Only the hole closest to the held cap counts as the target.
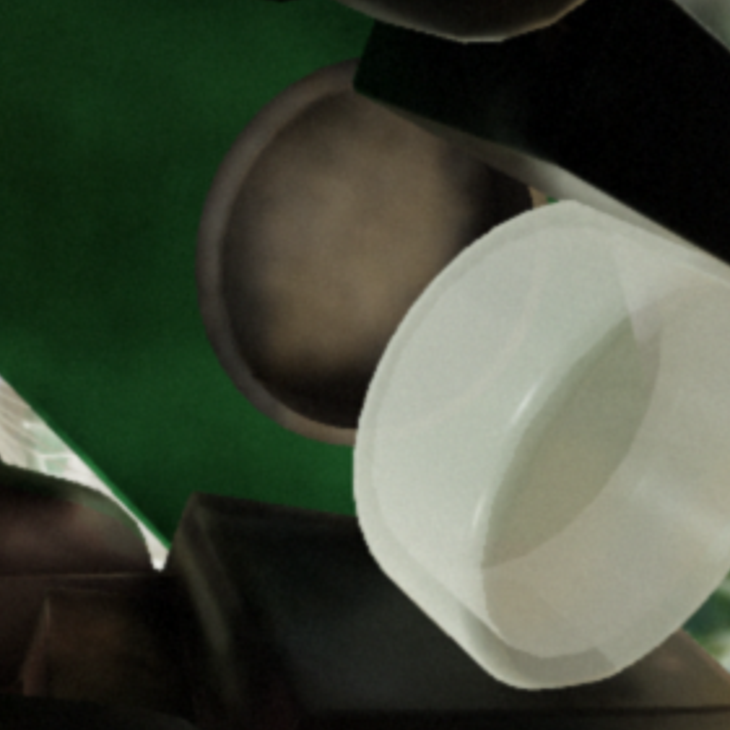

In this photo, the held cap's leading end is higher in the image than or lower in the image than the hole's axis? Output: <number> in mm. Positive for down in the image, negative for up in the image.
3.4

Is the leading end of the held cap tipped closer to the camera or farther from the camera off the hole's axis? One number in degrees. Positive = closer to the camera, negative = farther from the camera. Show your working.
If it were straight, the held cap would be seen about 45° from end-on
It's seen about 50° from end-on
Its tail end leans 50 - 45 = 5° farther from the camera, so its leading end points closer to the camera
Answer: 5

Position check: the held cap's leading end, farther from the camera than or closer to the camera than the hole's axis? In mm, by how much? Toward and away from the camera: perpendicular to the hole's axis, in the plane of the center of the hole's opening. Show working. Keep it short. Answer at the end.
Leading end at (534, 412), hole at (395, 270)
Gap along the axis ≈ 27.6 mm
Pushed straight in, it lands at (345, 284)
Its miss has a component of 35.9 px closer to the camera
Scale that way ≈ 10.27 px/mm
Offset = 35.9 / 10.27 = 3.5 mm
Answer: closer, 3.5 mm

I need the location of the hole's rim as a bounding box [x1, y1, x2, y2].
[218, 79, 536, 429]

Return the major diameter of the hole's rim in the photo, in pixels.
356 px

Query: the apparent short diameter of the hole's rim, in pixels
312 px

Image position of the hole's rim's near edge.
(243, 169)

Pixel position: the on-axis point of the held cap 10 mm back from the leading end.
(644, 484)

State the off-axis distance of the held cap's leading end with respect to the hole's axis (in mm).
4.8 mm
